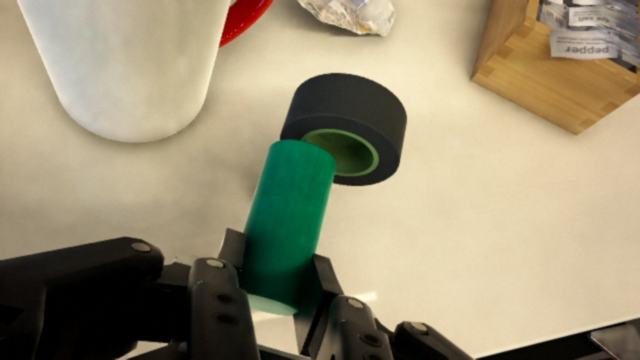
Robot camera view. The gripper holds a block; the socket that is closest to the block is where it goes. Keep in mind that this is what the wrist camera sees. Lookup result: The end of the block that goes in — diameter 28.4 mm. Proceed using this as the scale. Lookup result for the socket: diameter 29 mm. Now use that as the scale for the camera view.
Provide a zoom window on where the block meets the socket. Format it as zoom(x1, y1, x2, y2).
zoom(170, 40, 470, 340)
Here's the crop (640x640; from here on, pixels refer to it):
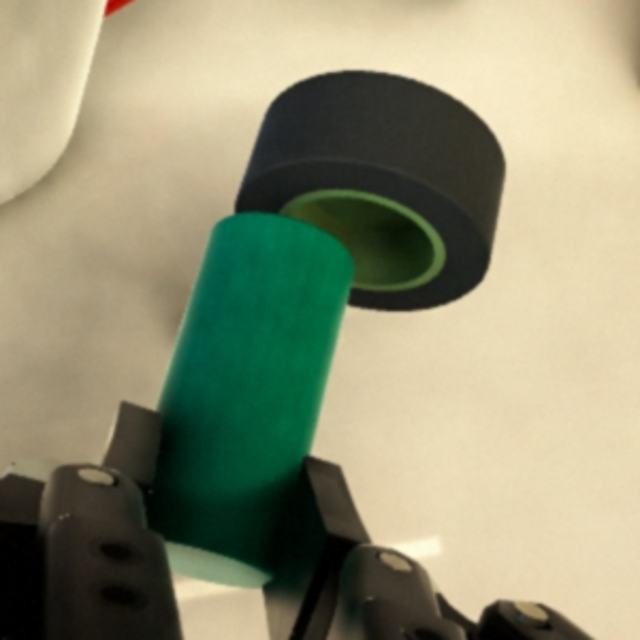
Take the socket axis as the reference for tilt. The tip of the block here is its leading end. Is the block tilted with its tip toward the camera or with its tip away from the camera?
It's tilted 4° with its tip toward the camera.
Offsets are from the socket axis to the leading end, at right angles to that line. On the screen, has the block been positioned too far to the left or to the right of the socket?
It has been positioned too far to the left.
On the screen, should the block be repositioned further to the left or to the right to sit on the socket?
It should be repositioned further to the right.
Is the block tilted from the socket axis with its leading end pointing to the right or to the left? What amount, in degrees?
Left, 1°
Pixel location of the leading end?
[283, 250]
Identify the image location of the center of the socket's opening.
[359, 243]
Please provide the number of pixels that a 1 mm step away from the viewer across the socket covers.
2.9
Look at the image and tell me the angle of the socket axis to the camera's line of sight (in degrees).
57°
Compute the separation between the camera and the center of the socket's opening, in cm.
20.0 cm
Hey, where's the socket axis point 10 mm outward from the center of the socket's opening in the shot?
[348, 287]
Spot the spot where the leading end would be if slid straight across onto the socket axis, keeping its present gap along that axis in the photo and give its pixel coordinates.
[353, 265]
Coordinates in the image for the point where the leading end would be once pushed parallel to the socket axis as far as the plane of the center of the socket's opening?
[289, 228]
